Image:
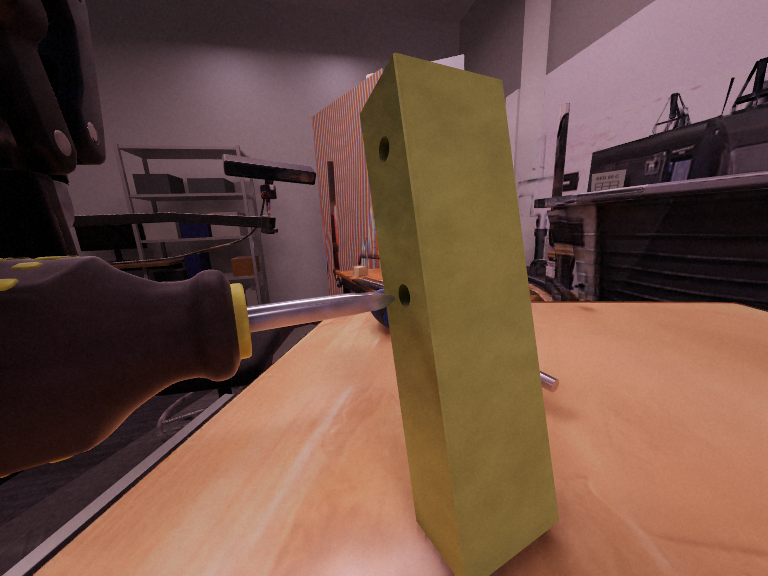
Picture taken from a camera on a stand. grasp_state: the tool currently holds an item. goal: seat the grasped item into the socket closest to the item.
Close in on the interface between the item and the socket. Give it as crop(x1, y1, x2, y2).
crop(290, 230, 440, 380)
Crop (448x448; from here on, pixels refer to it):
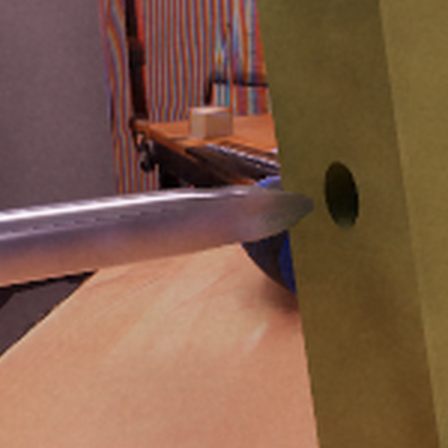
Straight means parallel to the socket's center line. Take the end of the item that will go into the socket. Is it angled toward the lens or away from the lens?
Away from the lens
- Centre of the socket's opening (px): [340, 195]
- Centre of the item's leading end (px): [310, 203]
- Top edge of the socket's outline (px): [335, 161]
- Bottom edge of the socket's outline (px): [346, 230]
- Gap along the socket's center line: 3.4 mm
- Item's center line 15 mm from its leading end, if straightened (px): [164, 228]
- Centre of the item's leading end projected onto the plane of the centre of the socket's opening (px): [340, 198]
